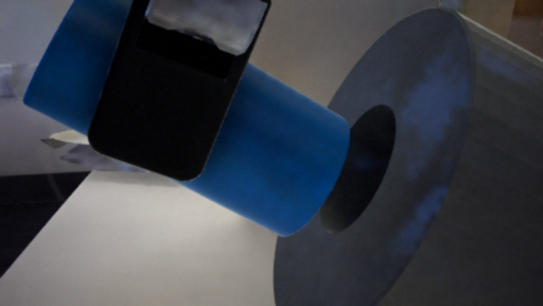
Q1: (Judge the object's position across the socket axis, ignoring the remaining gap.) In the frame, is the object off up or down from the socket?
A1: down
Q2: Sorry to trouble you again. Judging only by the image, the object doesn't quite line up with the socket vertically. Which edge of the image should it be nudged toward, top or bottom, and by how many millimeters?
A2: Top, 6.1 mm
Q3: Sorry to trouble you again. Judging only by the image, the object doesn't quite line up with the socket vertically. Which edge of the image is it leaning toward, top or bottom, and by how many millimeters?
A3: Bottom, 6.1 mm
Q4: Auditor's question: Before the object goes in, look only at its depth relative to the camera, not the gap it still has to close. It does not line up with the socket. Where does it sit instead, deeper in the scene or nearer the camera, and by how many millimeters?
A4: Nearer the camera, 19.1 mm
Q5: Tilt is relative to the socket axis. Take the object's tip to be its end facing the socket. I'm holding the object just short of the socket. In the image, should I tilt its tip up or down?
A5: Up
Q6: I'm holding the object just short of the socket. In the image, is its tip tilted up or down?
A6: Down
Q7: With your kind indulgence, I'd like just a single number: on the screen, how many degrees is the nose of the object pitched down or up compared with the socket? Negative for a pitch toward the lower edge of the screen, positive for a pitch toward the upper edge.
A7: -5°
